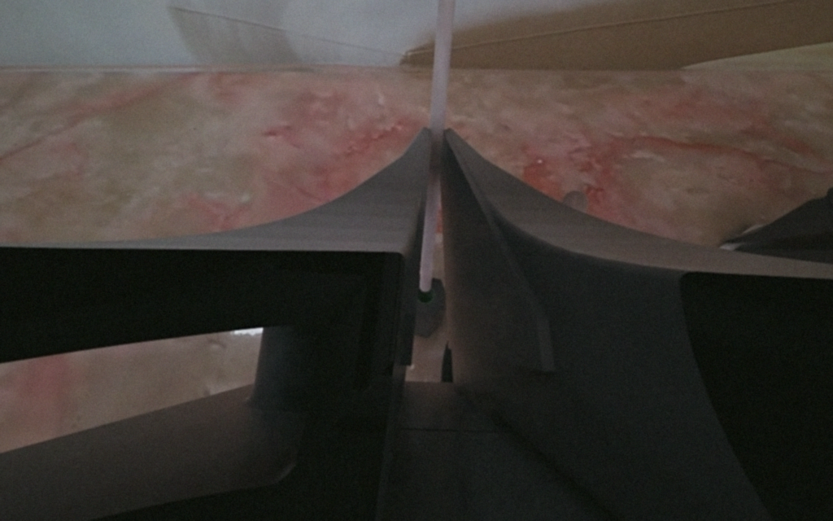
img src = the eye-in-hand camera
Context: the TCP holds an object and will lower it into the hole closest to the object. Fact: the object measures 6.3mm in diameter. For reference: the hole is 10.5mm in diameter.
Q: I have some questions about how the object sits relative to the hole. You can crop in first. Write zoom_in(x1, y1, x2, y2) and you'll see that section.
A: zoom_in(360, 250, 460, 350)
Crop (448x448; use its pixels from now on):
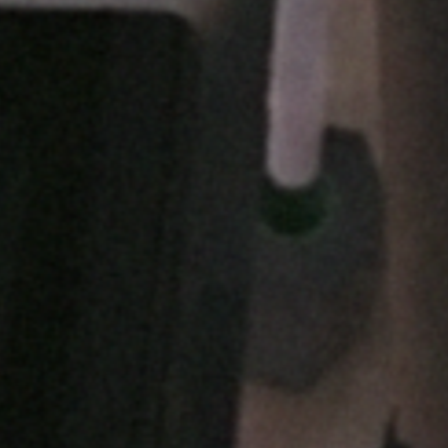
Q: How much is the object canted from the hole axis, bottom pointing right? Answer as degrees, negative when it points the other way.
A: 1.5
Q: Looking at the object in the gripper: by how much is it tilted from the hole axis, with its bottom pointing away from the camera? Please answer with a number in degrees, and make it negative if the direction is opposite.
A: -9.7
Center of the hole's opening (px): (291,199)
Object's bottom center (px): (292,176)
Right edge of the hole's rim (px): (331,204)
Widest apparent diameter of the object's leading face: 43 px
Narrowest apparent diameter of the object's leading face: 35 px
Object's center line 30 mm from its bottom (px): (304,21)
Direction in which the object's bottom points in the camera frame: [-0.02, 0.64, 0.77]
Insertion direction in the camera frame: [-0.03, 0.50, 0.86]
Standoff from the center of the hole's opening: 11.2 mm
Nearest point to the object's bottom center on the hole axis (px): (296,164)
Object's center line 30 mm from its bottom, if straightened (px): (306,60)
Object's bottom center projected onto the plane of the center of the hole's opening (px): (288,211)
